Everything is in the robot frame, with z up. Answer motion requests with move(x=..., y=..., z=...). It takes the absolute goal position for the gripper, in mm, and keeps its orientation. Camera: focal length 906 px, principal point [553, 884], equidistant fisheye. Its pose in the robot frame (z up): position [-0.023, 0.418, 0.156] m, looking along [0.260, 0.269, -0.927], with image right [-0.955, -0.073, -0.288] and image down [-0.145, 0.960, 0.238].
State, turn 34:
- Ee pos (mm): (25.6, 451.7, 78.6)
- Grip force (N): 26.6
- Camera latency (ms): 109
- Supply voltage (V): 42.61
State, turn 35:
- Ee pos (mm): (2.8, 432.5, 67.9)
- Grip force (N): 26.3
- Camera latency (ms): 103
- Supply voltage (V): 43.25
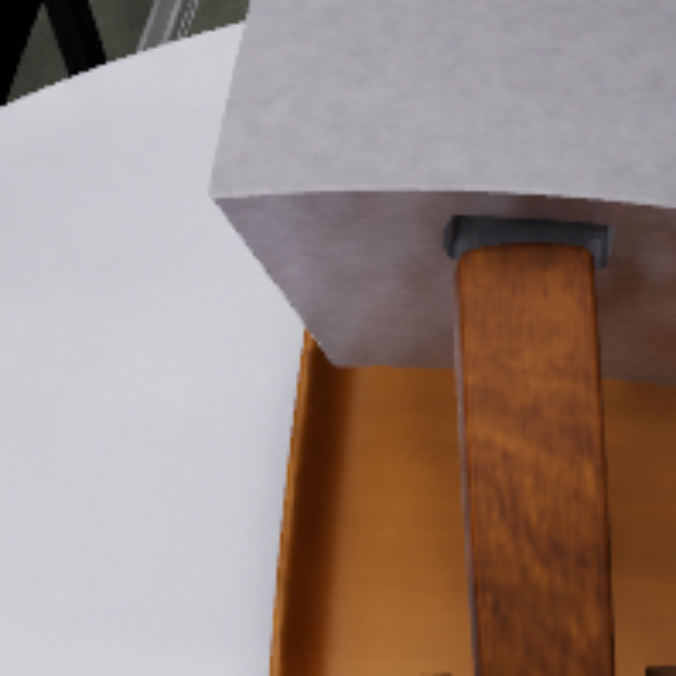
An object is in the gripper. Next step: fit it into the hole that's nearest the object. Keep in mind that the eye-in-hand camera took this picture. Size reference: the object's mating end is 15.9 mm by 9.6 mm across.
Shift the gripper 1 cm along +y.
move(x=2.8, y=442.5, z=67.9)
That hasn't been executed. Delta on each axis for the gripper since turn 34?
(-22.8, -19.2, -10.7)
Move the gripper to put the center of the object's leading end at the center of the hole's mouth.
move(x=1.8, y=430.9, z=69.5)
